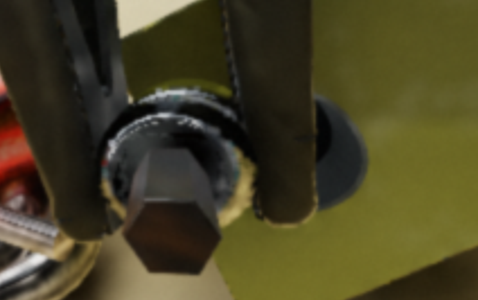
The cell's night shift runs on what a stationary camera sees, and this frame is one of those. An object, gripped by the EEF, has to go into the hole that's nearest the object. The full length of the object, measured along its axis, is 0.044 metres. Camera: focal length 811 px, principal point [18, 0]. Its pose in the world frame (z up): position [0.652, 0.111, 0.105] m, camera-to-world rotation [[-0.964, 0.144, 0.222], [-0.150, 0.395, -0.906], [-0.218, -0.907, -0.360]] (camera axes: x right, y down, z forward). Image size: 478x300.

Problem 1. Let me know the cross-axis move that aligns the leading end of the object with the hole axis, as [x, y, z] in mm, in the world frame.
[-12.1, 2.2, -4.6]
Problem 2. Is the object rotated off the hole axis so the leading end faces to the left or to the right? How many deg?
right, 0.8°
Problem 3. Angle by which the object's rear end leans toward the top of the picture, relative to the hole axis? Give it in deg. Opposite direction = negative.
-0.8
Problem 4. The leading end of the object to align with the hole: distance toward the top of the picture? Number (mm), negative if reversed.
-3.4
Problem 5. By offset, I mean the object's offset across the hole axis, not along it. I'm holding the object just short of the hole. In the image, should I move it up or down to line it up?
down
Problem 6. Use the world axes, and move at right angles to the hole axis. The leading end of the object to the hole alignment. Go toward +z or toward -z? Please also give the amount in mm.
-z, 4.6 mm
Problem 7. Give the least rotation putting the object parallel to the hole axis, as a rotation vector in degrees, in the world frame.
[1, 0, 1]
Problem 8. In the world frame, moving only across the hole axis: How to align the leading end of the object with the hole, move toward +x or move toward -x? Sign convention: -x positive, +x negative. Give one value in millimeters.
12.1
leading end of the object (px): [191, 141]
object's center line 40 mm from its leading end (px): [169, 226]
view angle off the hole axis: 9.5°
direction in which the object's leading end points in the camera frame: [0.24, 0.02, 0.97]
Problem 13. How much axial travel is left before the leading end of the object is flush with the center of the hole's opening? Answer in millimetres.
Hard to tell from nearly end-on: probably 10 to 23 mm. A side view would help.
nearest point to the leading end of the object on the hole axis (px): [307, 175]
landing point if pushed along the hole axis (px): [194, 124]
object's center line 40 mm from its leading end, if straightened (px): [178, 218]
